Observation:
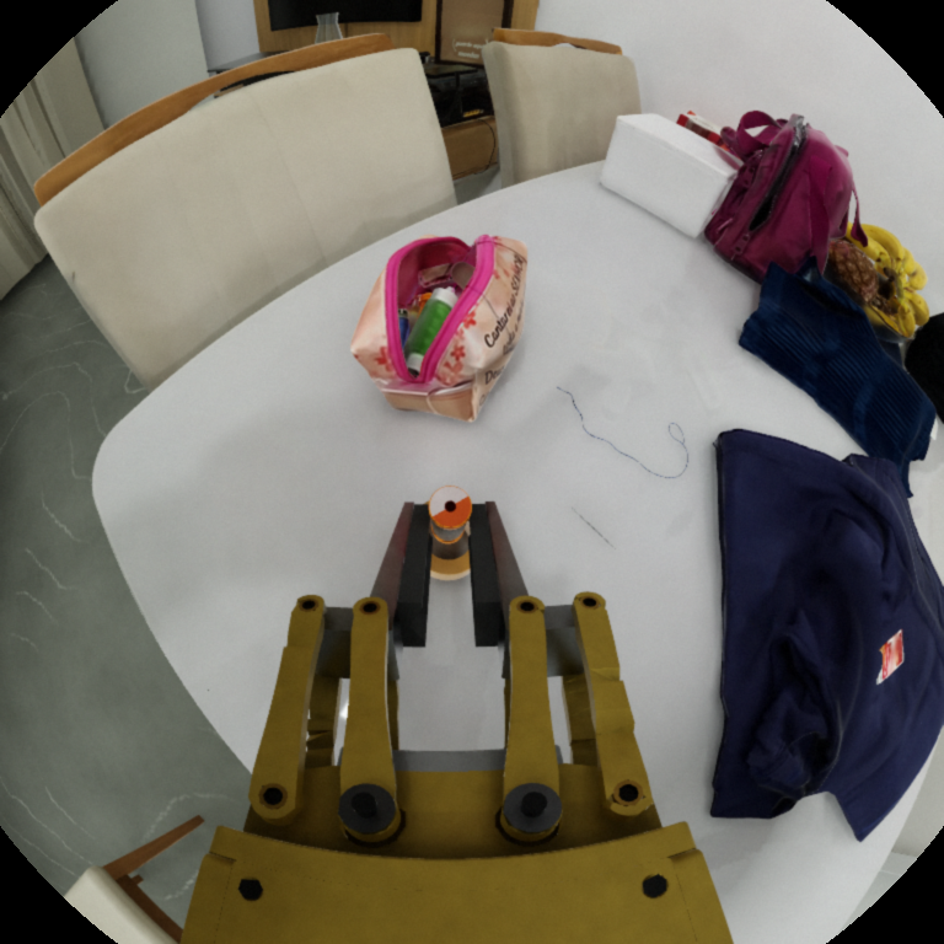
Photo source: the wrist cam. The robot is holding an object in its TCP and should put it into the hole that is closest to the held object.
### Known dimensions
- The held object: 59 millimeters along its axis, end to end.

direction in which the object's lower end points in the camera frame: [-0.07, 0.28, 0.96]
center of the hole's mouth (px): [447, 534]
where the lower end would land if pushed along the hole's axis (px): [447, 529]
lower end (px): [448, 527]
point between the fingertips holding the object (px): [450, 525]
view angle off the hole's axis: 15°

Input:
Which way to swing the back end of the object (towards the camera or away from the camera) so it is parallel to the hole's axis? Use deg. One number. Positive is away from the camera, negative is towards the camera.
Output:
7

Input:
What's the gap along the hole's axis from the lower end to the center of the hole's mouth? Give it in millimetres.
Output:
Unclear when looking along the axis: probably 0 to 8 mm. A side view would settle it.

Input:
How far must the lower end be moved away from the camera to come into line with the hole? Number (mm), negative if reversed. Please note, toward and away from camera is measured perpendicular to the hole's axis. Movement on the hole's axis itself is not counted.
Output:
-3
